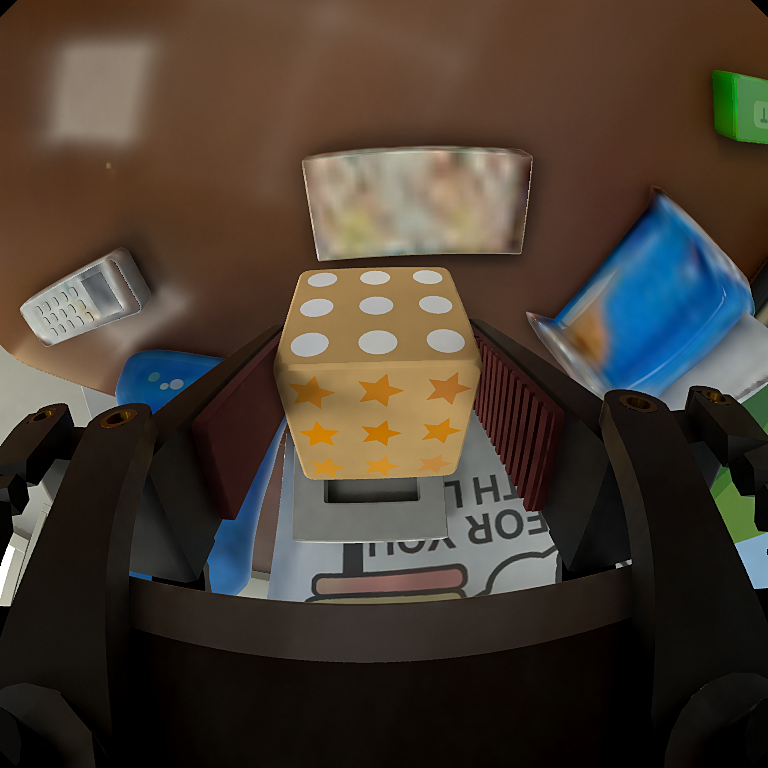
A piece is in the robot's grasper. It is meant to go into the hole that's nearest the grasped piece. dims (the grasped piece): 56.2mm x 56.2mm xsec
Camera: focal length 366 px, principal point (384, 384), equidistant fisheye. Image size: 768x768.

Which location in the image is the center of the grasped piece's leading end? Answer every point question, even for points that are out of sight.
(378, 421)

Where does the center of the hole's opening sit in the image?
(370, 456)

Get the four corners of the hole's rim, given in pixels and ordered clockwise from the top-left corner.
(325, 413), (414, 411), (420, 500), (323, 503)

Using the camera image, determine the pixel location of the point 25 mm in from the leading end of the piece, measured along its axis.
(377, 378)

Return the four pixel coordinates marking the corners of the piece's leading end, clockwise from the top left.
(317, 377), (436, 374), (455, 476), (305, 481)

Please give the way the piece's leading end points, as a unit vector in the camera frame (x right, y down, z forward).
[0.00, 0.71, 0.70]

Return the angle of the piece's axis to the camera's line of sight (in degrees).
40

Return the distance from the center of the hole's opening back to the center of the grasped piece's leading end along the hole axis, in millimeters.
72.4

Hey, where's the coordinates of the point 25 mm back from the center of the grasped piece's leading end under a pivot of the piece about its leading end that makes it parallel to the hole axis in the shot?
(377, 396)

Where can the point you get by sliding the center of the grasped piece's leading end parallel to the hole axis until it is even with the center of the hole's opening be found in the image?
(380, 464)

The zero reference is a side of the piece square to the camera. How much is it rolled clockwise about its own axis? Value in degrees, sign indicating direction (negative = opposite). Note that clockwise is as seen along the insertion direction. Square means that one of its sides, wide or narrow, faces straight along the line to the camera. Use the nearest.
-1

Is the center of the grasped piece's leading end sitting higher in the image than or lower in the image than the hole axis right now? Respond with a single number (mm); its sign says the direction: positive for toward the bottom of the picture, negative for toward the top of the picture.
4.9

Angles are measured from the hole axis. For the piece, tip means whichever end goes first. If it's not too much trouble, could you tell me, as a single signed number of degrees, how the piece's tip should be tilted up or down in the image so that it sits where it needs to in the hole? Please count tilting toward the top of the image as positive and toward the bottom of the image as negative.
+19°

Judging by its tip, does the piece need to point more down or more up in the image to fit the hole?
up

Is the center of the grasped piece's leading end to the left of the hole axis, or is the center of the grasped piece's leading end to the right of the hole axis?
right

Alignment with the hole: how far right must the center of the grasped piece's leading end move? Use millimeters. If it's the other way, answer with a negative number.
-5.8
